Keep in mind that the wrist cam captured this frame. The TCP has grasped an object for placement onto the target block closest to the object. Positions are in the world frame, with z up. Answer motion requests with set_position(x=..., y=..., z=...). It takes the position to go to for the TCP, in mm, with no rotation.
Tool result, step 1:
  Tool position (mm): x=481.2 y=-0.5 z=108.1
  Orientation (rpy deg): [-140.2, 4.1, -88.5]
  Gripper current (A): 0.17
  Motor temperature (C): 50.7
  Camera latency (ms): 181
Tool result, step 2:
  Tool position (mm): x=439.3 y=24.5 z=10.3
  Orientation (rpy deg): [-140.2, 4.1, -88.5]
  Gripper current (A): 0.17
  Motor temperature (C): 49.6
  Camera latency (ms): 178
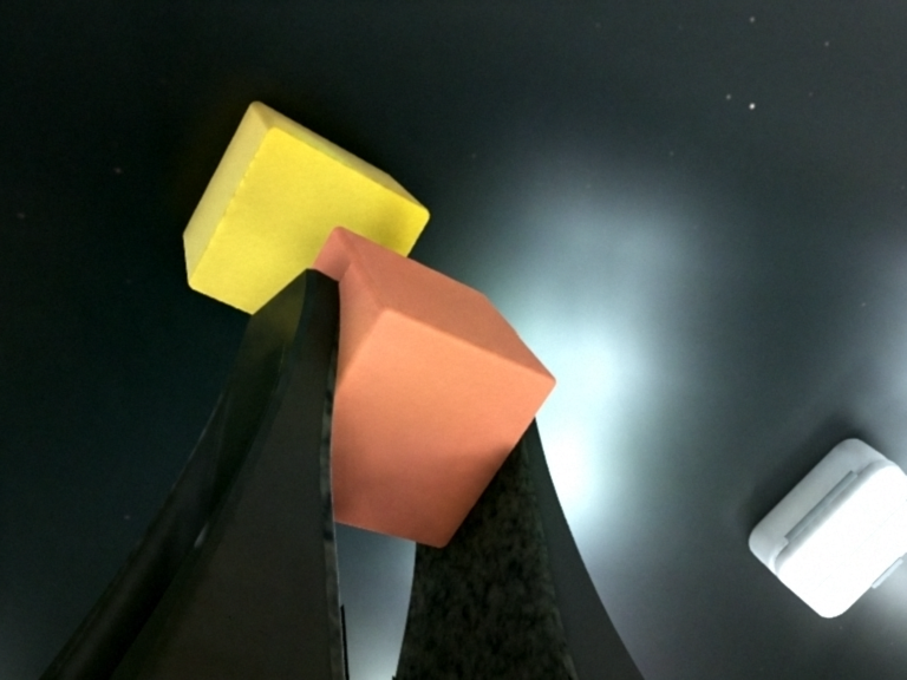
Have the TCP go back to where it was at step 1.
set_position(x=481.2, y=-0.5, z=108.1)
